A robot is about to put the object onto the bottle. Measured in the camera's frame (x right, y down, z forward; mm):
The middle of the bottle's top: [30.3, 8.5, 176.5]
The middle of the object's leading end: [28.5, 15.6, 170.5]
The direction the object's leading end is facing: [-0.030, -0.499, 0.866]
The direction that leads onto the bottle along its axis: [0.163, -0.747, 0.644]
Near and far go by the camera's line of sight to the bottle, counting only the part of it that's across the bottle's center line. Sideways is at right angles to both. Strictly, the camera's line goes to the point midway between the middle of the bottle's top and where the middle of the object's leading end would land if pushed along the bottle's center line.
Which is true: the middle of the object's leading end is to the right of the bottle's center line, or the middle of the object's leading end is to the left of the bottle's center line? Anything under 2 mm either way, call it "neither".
neither
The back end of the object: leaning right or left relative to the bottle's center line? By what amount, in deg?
12 deg right
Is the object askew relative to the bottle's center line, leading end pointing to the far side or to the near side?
Far side
